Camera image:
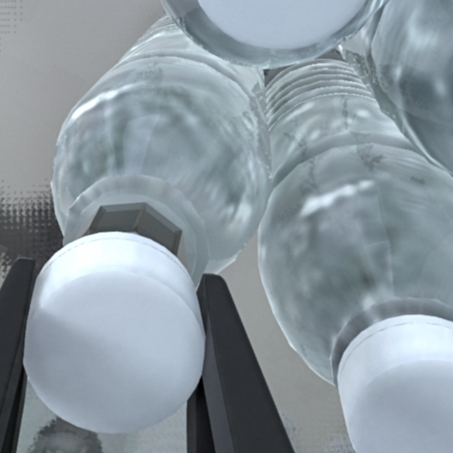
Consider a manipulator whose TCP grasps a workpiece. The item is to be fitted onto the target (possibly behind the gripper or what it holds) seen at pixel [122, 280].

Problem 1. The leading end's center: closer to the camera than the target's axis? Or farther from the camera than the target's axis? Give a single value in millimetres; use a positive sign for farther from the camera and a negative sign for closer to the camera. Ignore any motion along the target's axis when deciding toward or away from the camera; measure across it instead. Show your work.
Leading end at x=114, y=308, target at x=122, y=280
Gap along the axis ≈ 8.8 mm
Pushed straight on, it lands at x=122, y=283
Its miss has a component of 2.4 px farther from the camera
Scale that way ≈ 4.87 px/mm
Offset = 2.4 / 4.87 = 0.5 mm
Final answer: 0.5
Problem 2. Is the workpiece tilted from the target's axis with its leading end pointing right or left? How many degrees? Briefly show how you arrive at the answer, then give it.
Leading end at x=114, y=308
10 mm back along its center line: x=114, y=340
If it were straight, that would be at x=102, y=342
The difference has a component of 10.6 px right
At about 6.43 px/mm, that's 10.6 / 6.43 = 1.6 mm
Its rear end leans asin(1.6 / 10) = 9° that way, so its leading end points left
Final answer: Left, 9°
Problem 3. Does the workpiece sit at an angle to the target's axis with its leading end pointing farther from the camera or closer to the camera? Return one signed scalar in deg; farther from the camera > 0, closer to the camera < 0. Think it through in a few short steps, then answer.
Leading end at x=114, y=308
10 mm back along its center line: x=114, y=340
If it were straight, that would be at x=102, y=342
The difference has a component of 4.9 px closer to the camera
At about 5.51 px/mm, that's 4.9 / 5.51 = 0.9 mm
Its rear end leans asin(0.9 / 10) = 5° that way, so its leading end points farther from the camera
Final answer: 5
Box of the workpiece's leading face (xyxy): [30, 231, 197, 382]
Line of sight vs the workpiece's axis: 29°
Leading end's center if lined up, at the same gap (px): x=113, y=305
